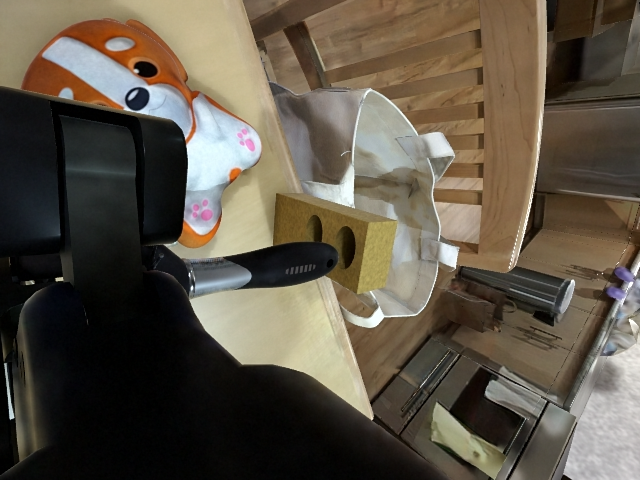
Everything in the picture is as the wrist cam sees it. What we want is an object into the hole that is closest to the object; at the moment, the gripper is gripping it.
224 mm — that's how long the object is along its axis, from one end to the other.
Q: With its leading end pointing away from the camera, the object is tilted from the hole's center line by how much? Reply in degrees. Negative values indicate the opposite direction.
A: 2
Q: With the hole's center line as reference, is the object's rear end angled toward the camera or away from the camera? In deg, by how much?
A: toward, 2 degrees
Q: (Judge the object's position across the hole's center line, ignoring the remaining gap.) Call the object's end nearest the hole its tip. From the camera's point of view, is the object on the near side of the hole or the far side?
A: The far side.
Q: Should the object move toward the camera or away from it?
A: toward
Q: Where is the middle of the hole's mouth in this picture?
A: (344, 248)
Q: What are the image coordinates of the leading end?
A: (337, 257)
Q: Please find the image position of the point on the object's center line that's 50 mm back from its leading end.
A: (281, 266)
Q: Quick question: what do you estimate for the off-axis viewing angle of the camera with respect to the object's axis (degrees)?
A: 46 degrees
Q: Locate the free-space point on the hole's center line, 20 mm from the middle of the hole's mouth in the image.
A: (324, 250)
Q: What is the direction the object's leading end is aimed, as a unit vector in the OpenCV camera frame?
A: [0.75, -0.08, 0.65]
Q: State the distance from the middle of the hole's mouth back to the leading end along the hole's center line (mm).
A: 6.8 mm
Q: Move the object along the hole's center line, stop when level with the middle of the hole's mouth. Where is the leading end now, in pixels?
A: (343, 256)
